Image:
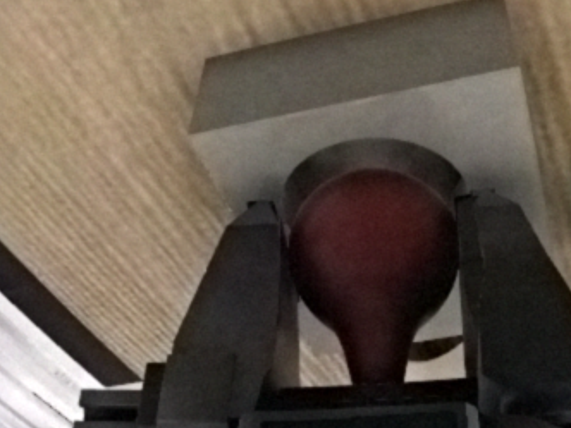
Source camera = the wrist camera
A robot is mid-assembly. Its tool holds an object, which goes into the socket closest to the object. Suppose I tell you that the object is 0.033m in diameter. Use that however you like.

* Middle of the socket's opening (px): (375, 206)
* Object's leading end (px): (373, 219)
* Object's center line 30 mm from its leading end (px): (376, 340)
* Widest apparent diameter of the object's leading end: 147 px
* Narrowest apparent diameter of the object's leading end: 103 px
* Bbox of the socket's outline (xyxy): [280, 137, 468, 265]
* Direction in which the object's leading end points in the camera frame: [0.00, -0.61, 0.79]
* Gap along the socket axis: 4.9 mm
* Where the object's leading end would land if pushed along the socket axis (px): (373, 200)
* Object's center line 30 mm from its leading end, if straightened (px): (373, 345)
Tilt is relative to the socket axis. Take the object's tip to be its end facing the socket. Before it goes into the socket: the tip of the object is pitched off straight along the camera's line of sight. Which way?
Away from the lens
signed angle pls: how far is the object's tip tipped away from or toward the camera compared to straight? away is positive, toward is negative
+3.2°
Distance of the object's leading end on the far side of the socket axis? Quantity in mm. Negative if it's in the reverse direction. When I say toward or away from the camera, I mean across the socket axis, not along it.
-1.8
